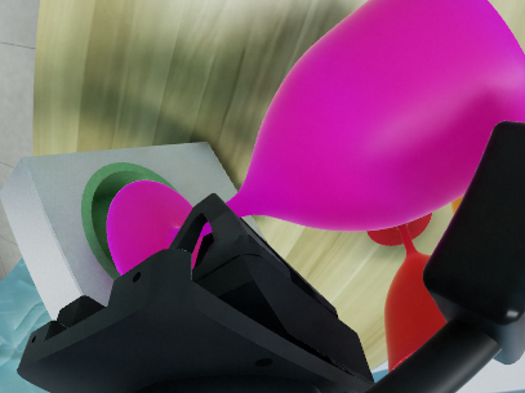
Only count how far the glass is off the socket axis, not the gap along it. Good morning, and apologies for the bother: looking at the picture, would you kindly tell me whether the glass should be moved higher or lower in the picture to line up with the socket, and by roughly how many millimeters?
Higher, by 13 mm
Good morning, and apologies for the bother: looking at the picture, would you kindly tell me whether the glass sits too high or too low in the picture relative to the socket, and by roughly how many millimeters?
Too low, by 13 mm
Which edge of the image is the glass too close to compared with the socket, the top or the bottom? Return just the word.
bottom
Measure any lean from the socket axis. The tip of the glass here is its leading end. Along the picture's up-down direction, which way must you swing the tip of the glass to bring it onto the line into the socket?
Downward
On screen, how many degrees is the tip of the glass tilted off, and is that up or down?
3°, up
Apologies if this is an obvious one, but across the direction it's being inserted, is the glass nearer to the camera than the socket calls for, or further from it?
nearer
